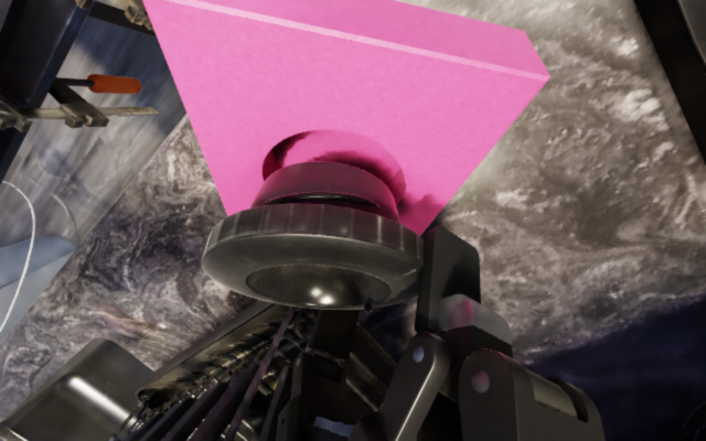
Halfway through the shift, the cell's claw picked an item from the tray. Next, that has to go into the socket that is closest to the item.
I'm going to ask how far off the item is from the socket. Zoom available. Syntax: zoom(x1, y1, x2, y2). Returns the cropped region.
zoom(160, 80, 420, 340)
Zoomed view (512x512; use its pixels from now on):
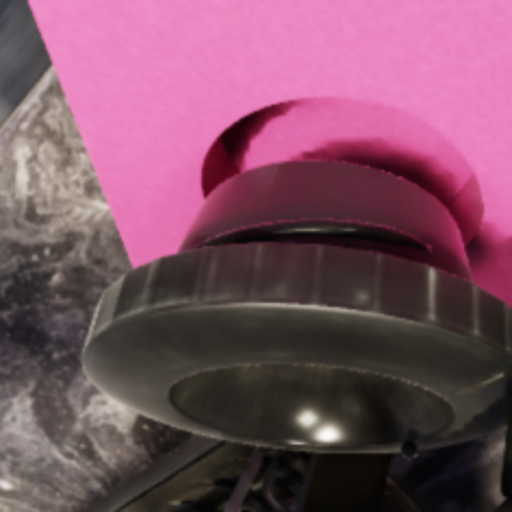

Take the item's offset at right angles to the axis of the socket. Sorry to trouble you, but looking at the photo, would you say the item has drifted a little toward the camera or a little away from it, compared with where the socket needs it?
toward

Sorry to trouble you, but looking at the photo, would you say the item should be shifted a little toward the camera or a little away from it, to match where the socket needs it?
away

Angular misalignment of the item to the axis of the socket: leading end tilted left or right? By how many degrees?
0°

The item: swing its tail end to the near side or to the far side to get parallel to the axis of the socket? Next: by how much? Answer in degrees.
2° to the near side

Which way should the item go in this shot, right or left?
It should go right.

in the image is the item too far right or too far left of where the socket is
too far left

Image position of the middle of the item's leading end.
(331, 246)

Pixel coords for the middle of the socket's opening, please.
(344, 209)

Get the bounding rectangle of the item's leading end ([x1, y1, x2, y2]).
[197, 157, 461, 304]

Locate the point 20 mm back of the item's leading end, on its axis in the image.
(323, 319)

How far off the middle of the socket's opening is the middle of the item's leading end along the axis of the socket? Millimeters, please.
13.3 mm

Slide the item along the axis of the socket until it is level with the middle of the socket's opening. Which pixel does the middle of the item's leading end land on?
(335, 204)

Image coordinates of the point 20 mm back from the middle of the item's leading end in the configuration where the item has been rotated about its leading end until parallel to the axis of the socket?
(323, 318)

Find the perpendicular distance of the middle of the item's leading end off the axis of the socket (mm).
3.1
